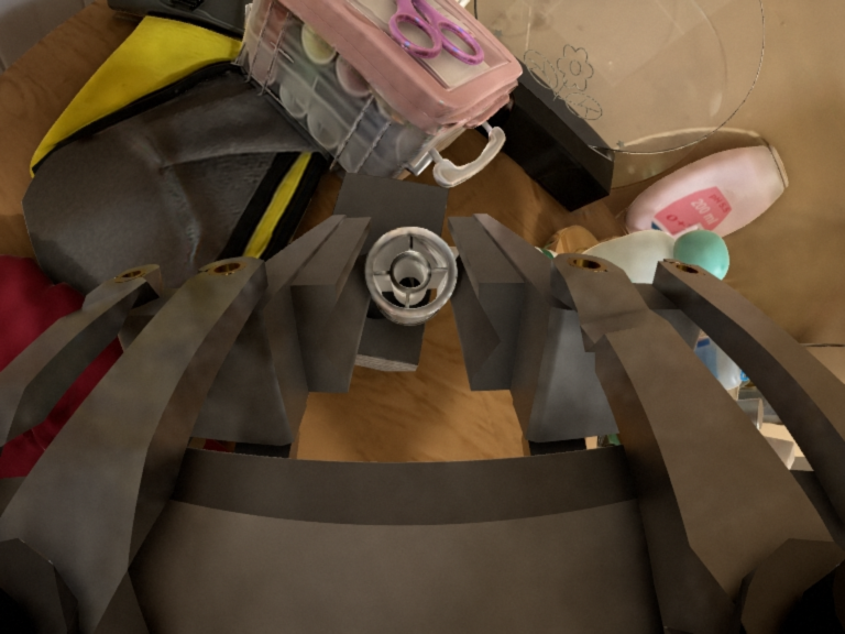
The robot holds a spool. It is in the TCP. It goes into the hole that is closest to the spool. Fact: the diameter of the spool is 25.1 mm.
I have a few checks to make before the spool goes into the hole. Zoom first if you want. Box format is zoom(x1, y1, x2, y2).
zoom(280, 190, 530, 440)
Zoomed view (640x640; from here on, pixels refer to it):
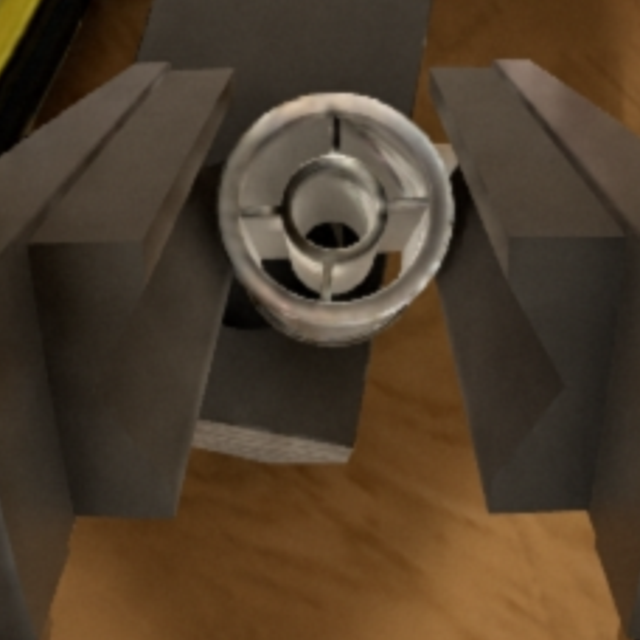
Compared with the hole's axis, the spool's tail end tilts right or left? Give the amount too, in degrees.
1° left
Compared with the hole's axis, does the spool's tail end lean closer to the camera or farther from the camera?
closer
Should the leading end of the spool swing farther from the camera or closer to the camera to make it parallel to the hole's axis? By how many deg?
8° closer
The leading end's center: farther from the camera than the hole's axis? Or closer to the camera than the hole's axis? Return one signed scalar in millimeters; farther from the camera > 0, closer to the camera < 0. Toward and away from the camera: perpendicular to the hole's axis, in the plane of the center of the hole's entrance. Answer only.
-4.3
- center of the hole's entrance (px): (252, 239)
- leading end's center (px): (331, 253)
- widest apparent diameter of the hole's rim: 182 px
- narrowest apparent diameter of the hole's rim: 173 px
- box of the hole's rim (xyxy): [162, 155, 343, 329]
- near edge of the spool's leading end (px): (338, 346)
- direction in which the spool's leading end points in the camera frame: [-0.04, 0.07, 1.00]
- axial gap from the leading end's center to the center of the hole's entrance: 4.7 mm
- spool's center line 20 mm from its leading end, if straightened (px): (335, 204)
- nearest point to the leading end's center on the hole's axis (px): (250, 229)
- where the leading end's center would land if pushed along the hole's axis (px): (331, 263)
